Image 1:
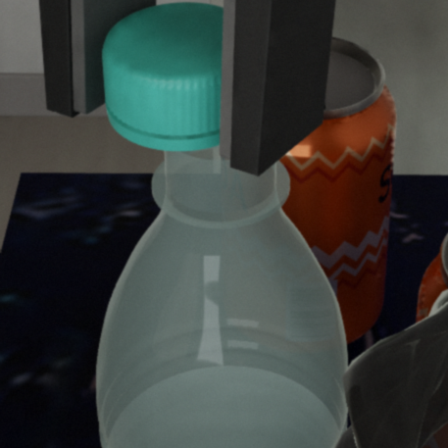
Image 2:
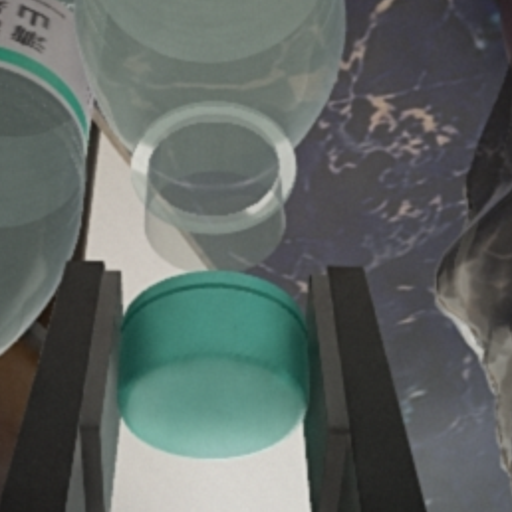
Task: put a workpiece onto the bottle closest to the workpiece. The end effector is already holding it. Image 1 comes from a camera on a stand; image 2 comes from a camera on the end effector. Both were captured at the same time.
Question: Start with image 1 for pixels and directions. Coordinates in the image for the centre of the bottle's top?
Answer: (221, 179)
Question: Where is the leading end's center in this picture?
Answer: (185, 105)
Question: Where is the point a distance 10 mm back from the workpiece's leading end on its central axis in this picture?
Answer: (182, 65)
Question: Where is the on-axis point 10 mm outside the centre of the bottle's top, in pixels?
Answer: (220, 144)
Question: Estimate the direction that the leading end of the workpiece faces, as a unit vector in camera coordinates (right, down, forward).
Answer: [-0.01, 0.81, 0.59]
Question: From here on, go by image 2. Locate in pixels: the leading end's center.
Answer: (213, 333)
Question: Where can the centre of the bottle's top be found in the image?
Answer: (213, 175)
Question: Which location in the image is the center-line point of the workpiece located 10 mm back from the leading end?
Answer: (213, 378)
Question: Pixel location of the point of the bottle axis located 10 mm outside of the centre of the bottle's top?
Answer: (214, 209)
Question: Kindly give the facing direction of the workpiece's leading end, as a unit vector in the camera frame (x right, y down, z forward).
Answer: [-0.02, -0.68, 0.74]
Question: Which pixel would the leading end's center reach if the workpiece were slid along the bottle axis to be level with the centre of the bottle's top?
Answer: (211, 227)
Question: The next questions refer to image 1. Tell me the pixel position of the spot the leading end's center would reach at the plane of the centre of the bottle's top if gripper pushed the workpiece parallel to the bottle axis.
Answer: (189, 210)
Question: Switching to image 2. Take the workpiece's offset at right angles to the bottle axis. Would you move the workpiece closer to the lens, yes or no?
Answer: Yes
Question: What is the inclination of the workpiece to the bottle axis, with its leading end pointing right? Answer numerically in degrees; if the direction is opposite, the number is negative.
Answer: +1.2
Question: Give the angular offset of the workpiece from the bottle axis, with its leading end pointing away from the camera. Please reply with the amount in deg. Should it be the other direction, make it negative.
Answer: -2.6
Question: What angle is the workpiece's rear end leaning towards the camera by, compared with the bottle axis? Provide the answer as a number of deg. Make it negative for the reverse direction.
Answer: -2.6
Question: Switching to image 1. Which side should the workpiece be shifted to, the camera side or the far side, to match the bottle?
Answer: The far side, 11.5 mm.
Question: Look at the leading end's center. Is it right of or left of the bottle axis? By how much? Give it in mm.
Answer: 7.4 mm left
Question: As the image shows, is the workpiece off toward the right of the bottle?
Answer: No
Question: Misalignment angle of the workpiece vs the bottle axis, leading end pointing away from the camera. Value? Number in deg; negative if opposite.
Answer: +1.6
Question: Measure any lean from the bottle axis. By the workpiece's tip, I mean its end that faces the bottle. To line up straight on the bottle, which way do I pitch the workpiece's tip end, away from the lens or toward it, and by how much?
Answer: Toward the lens, 1.6°
